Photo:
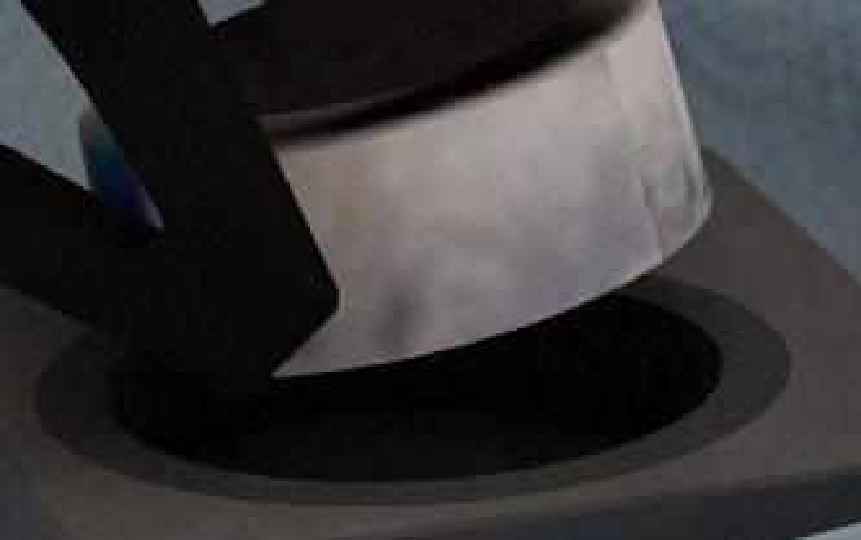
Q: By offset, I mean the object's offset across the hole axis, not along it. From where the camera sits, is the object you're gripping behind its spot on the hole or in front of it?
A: Behind

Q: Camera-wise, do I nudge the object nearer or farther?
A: nearer

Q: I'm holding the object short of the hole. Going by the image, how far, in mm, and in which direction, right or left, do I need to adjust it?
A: 0.7 mm, left

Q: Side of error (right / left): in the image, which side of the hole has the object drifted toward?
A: Right

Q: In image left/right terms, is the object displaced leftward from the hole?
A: No

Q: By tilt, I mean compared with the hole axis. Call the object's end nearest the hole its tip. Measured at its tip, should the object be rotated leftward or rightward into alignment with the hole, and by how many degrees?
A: Leftward, 10°

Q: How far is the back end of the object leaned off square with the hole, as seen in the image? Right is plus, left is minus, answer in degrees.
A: -10°
